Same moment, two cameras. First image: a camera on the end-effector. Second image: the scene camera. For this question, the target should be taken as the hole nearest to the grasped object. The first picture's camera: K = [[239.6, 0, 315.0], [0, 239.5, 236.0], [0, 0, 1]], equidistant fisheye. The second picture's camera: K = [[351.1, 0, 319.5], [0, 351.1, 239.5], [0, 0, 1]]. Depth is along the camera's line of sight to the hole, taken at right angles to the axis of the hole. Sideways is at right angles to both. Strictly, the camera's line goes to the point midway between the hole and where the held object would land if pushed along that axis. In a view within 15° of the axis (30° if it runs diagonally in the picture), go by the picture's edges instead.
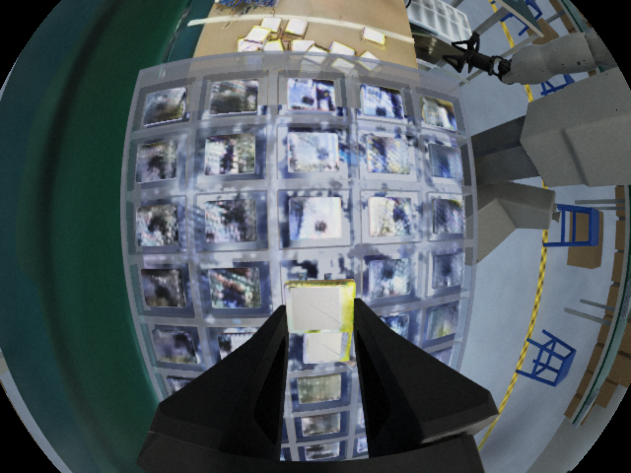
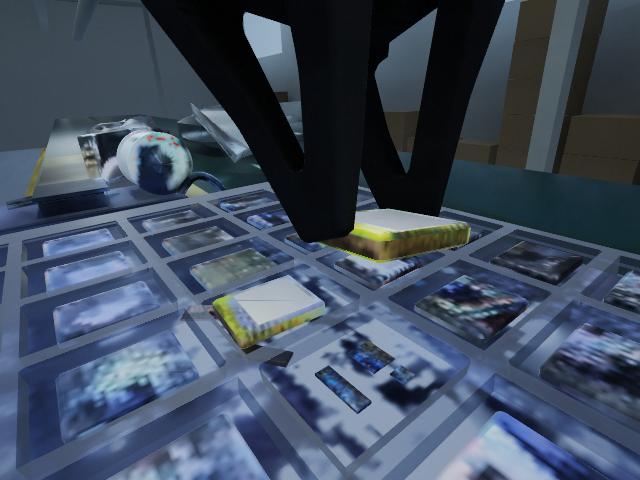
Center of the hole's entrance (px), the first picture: (318,287)
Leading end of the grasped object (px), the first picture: (320,305)
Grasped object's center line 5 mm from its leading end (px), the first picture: (320,309)
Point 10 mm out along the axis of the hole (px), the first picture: (321,291)
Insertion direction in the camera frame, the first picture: [-0.15, -0.06, 0.99]
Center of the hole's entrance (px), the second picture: (364,363)
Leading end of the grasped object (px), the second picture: (383,241)
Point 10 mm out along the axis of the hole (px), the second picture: (364,333)
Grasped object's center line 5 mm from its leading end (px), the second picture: (385,220)
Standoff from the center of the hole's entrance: 35.0 mm
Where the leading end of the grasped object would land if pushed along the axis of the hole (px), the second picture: (379,357)
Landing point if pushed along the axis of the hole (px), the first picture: (310,286)

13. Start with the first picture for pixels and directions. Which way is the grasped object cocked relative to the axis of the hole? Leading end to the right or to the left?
Right

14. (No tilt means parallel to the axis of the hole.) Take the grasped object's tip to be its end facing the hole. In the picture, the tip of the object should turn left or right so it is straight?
left

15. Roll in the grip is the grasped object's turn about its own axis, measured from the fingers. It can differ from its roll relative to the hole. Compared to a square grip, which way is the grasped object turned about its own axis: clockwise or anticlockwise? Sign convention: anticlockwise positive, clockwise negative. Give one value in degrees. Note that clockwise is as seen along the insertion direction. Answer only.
-1

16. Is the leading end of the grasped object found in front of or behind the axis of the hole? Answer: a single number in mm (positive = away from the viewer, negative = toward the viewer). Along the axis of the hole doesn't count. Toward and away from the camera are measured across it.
-3.2

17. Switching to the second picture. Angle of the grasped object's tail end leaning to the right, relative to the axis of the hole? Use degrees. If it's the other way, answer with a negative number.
3

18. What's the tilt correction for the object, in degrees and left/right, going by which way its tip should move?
3° right
